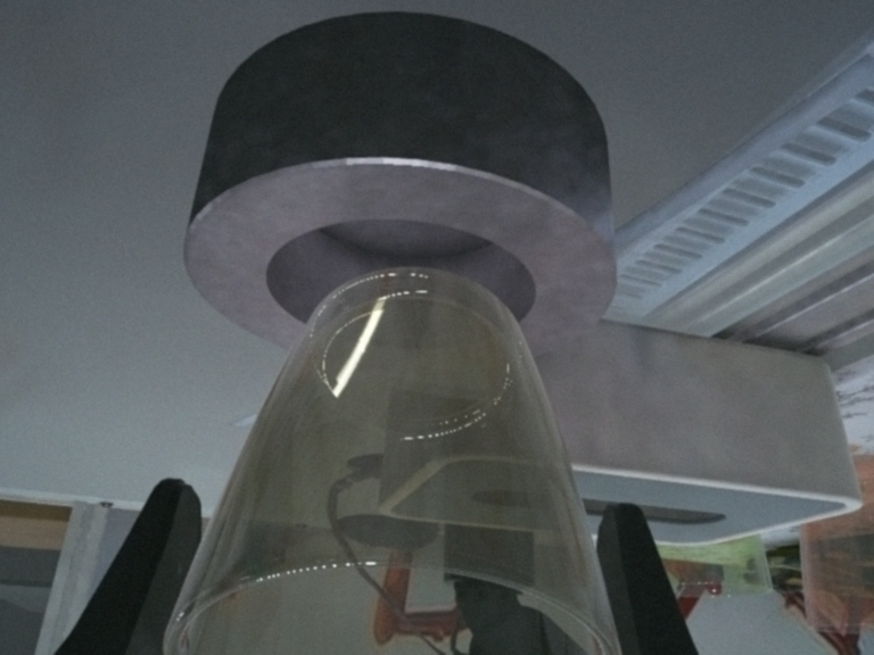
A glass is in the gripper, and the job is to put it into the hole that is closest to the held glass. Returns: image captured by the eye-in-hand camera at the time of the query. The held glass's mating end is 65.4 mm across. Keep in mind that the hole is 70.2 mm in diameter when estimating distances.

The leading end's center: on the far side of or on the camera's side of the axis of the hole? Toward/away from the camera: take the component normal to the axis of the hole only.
camera's side
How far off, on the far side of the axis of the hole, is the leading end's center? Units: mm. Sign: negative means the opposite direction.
-4.4
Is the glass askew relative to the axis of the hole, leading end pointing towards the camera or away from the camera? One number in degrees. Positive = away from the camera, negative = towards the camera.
24
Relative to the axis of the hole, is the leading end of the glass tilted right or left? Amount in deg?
right, 1°
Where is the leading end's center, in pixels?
(414, 354)
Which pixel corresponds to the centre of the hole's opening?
(401, 294)
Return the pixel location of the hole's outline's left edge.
(267, 285)
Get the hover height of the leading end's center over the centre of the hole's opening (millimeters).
18.6 mm
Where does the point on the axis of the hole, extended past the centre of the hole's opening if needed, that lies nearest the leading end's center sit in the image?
(396, 359)
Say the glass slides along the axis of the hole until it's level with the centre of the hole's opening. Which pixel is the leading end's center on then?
(418, 288)
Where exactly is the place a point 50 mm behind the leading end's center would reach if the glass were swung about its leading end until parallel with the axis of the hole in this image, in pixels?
(401, 565)
